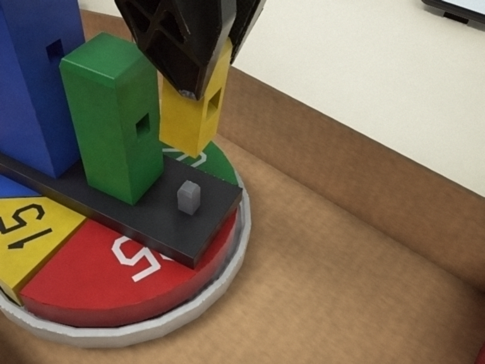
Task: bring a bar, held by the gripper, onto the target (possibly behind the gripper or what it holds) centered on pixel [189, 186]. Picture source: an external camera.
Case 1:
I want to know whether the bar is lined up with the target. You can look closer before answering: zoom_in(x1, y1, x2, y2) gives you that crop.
zoom_in(100, 90, 270, 260)
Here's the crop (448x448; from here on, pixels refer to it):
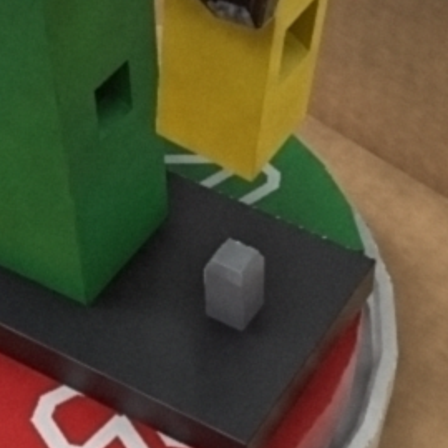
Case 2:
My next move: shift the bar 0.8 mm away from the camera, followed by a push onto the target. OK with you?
Not yet. Tilt the bar's rear end 5° left and 4° away from the camera, pivoting on its bottom. Then make that move, and push it straight on.
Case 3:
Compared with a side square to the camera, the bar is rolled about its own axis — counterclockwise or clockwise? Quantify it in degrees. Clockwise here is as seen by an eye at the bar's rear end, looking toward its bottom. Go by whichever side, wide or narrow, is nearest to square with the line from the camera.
clockwise, 26°
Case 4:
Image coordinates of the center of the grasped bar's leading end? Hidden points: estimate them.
[231, 125]
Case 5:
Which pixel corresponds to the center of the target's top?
[234, 254]
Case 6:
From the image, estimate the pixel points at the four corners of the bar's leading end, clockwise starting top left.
[213, 71], [305, 117], [251, 183], [154, 133]
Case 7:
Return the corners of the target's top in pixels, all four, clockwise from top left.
[227, 234], [262, 249], [241, 275], [206, 259]
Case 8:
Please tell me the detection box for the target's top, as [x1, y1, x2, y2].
[206, 234, 262, 275]
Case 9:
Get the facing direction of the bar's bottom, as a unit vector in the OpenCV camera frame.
[-0.18, 0.62, 0.77]
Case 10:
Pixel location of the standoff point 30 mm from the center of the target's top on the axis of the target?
[233, 93]
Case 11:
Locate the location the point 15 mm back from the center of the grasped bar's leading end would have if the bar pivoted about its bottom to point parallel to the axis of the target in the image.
[231, 30]
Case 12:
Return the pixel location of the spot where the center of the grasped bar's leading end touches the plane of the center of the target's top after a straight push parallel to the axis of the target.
[233, 258]
